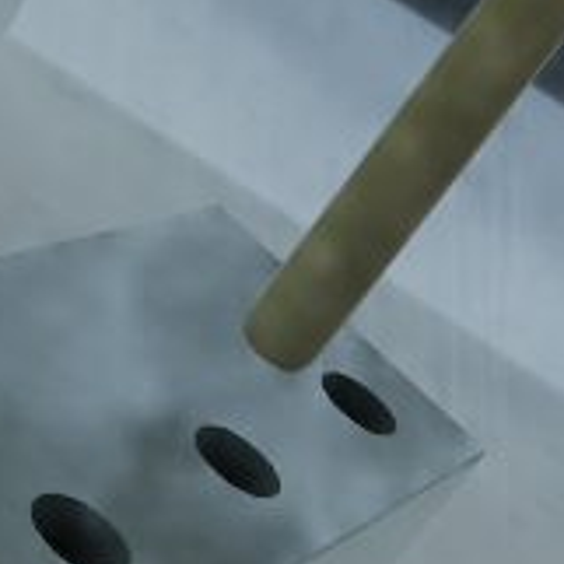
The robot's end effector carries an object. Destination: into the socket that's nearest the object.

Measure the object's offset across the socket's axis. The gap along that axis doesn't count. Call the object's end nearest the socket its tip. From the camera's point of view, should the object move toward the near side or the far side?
Toward the near side.
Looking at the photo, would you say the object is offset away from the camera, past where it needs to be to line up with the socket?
Yes
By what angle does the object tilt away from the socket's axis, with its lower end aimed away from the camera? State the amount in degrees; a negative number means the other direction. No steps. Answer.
0
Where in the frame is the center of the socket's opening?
[237, 461]
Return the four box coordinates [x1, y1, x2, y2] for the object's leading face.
[235, 324, 304, 381]
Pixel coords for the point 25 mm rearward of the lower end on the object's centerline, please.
[487, 68]
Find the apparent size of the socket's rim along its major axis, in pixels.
103 px
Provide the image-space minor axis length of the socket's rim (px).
44 px
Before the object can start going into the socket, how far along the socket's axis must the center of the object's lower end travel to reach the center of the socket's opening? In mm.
6 mm
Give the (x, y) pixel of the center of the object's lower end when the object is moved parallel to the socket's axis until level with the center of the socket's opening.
[221, 414]
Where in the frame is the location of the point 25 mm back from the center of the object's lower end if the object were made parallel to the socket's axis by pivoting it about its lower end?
[487, 69]
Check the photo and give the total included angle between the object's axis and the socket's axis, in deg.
0 deg
